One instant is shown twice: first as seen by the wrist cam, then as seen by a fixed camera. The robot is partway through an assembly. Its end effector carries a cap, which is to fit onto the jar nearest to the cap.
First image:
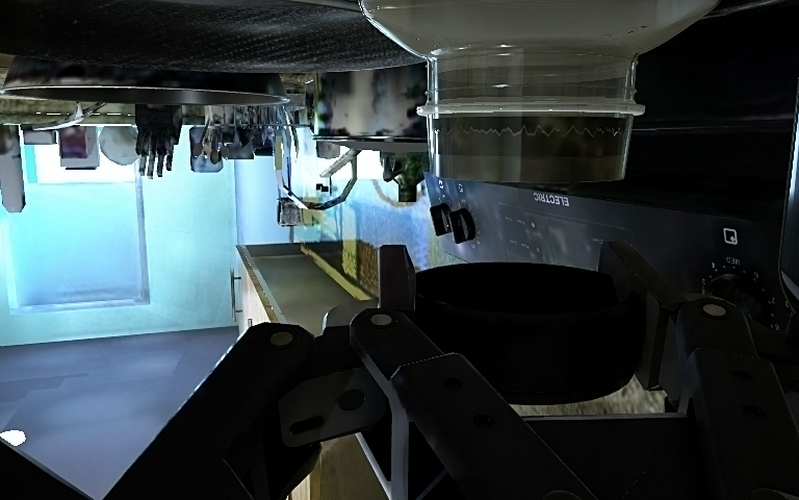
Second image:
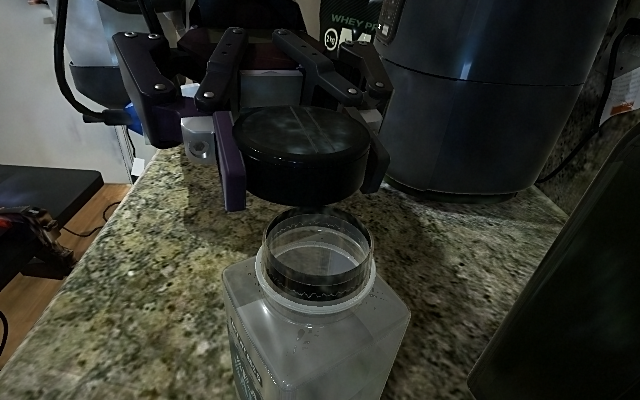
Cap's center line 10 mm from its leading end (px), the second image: (301, 148)
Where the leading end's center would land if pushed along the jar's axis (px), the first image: (521, 180)
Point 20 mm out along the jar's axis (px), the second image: (322, 198)
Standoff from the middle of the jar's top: 25 mm
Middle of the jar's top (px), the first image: (524, 175)
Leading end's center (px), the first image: (517, 283)
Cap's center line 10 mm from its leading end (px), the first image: (516, 324)
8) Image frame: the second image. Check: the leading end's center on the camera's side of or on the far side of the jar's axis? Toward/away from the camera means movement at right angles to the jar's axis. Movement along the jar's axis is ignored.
Far side
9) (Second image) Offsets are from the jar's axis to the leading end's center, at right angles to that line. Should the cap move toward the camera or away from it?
toward
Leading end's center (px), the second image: (300, 170)
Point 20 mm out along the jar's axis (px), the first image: (521, 252)
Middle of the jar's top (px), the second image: (318, 235)
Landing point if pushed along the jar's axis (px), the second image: (297, 215)
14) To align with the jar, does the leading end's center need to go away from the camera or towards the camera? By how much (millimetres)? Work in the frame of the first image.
17 mm away
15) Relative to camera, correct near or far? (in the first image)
Far
